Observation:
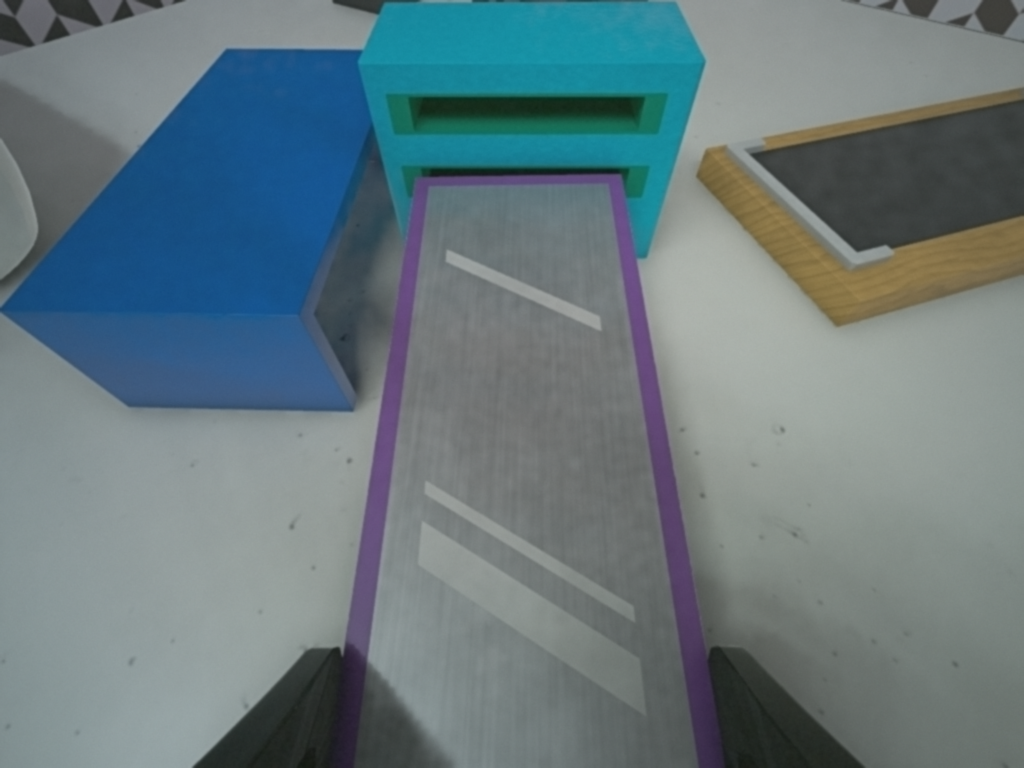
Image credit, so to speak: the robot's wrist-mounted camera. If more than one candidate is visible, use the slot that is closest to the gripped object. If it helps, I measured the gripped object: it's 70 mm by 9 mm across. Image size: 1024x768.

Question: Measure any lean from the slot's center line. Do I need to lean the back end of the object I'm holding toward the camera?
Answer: Yes.
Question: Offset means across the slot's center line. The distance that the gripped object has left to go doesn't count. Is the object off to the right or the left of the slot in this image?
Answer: The left
